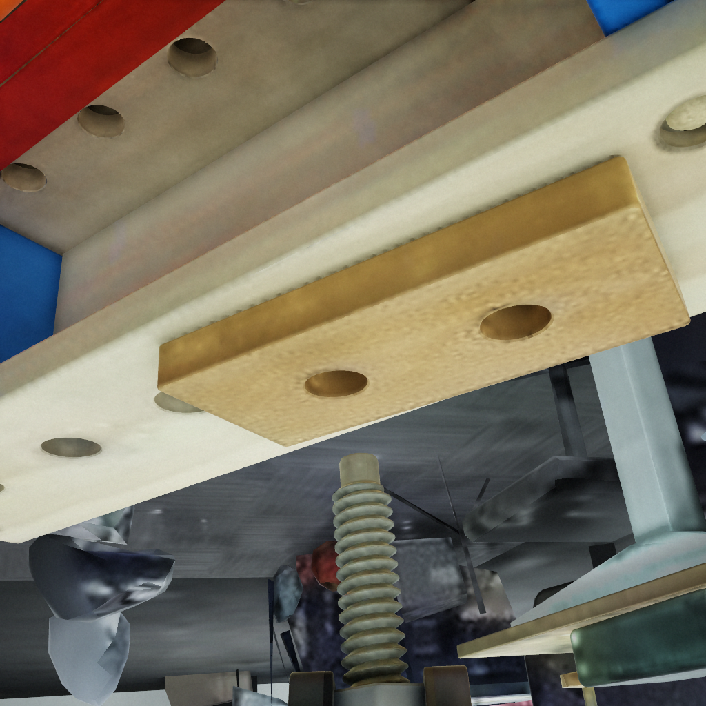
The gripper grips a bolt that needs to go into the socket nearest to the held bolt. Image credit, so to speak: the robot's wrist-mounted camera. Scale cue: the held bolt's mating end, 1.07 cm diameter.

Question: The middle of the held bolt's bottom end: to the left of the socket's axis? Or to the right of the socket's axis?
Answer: right

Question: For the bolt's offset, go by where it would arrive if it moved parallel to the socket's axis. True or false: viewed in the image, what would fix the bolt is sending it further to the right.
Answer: False
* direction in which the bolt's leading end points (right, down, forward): [-0.07, -0.85, 0.53]
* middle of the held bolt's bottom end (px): (358, 459)
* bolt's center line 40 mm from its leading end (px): (376, 685)

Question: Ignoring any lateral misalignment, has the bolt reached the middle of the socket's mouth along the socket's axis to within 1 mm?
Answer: no

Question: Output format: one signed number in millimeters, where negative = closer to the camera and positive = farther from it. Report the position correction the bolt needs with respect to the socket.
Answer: -6

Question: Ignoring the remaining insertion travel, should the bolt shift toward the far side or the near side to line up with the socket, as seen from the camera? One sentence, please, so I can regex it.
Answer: It should shift toward the near side.

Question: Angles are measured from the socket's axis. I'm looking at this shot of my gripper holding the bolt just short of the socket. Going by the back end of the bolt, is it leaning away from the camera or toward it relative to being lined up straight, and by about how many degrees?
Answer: Toward the camera, 4°

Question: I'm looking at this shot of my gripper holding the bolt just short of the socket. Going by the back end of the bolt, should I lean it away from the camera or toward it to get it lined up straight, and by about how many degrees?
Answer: Away from the camera, 4°
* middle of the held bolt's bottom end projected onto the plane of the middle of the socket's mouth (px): (353, 396)
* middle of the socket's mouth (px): (336, 385)
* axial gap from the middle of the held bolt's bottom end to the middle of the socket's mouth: 13 mm
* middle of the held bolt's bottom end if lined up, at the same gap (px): (341, 450)
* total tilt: 4°
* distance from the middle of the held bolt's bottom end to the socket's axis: 7 mm
